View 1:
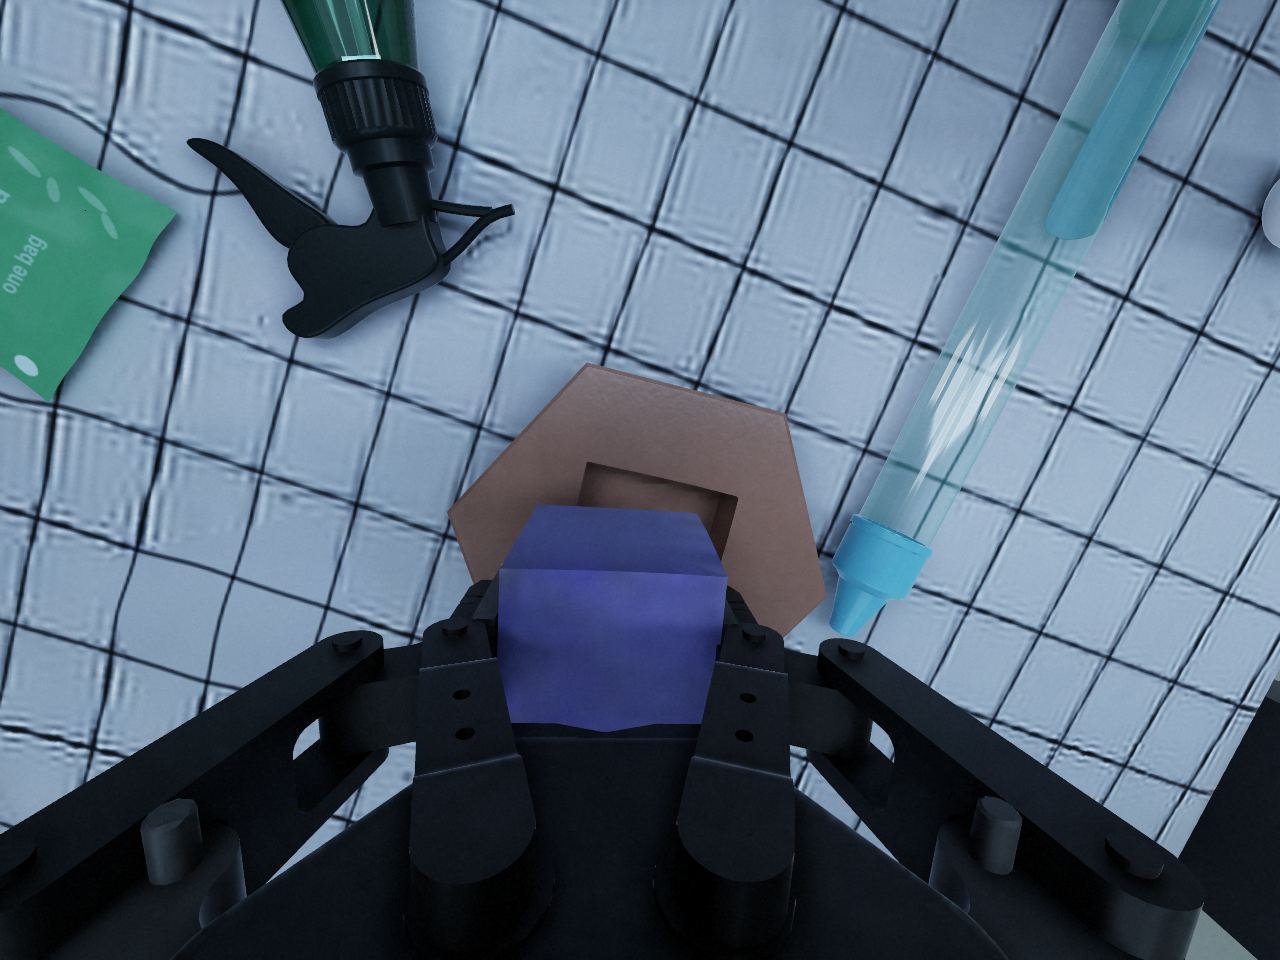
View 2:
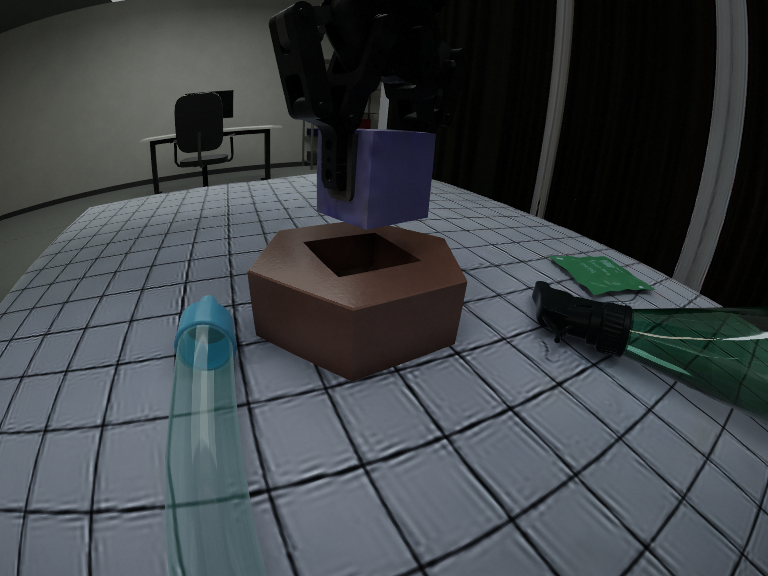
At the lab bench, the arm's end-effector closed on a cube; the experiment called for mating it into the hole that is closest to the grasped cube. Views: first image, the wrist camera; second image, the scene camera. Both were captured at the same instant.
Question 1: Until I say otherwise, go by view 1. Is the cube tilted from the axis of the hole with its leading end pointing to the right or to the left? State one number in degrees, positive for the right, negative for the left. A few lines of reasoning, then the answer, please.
Leading end at (613, 586)
50 mm back along its center line: (614, 679)
If it were straight, that would be at (614, 672)
The difference has a component of 0.8 px to the left
At about 4.48 px/mm, that's 0.8 / 4.48 = 0.2 mm
Its tail end leans asin(0.2 / 50) = 0° that way
=> 0

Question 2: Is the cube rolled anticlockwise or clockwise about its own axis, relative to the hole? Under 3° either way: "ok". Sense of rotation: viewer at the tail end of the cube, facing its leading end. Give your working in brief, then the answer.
Across its leading end, its midline runs from (534, 583) to (689, 590)
Matched to the hole, that would run from (536, 570) to (687, 602)
So it's rolled about 10° anticlockwise
=> anticlockwise

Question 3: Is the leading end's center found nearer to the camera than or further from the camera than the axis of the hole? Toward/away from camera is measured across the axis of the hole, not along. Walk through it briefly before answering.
View 1: leading end at (613, 586), hole at (644, 556)
View 2: leading end at (371, 214), hole at (359, 250)
Let g be the gap along the axis, d the offset away from view 1's camera, and s the offset to the right in view 1
s ≈ -11.4 mm
In view 1 it looks 7.3 mm out along the axis: 0.33 g + 0.94 d + 0.08 s = 7.3
In view 2 it looks 23.3 mm out along the axis: 0.93 g + 0.25 d - 0.28 s = 23.3
Solving: g = 21.3 mm, d = 1.3 mm
=> further

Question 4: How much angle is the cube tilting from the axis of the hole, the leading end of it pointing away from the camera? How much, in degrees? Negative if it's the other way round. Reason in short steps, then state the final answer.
If it were straight, the cube would be seen about 22° from end-on
It's seen about 24° from end-on
Its tail end leans 24 - 22 = 2° further from the camera, so its leading end points nearer to the camera
=> -2

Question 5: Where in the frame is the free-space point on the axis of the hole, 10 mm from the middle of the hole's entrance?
(646, 566)

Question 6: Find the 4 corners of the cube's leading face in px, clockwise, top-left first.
(537, 503), (697, 512), (682, 662), (532, 656)

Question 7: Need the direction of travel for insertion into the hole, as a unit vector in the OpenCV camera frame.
[-0.06, -0.19, 0.98]

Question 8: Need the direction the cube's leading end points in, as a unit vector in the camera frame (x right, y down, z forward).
[-0.06, -0.22, 0.97]

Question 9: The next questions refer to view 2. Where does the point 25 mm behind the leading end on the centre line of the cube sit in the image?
(372, 174)

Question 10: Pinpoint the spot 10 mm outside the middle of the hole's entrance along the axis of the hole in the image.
(359, 235)

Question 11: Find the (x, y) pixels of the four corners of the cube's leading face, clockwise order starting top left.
(316, 211), (374, 202), (428, 217), (366, 230)

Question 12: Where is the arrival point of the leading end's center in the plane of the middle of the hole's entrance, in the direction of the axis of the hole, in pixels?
(369, 245)

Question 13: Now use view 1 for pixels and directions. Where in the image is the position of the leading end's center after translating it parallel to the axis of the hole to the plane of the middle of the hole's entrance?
(612, 563)

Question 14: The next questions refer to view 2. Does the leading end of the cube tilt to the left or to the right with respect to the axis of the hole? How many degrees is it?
right, 1°

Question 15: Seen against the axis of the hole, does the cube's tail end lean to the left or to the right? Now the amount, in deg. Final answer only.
left, 1°
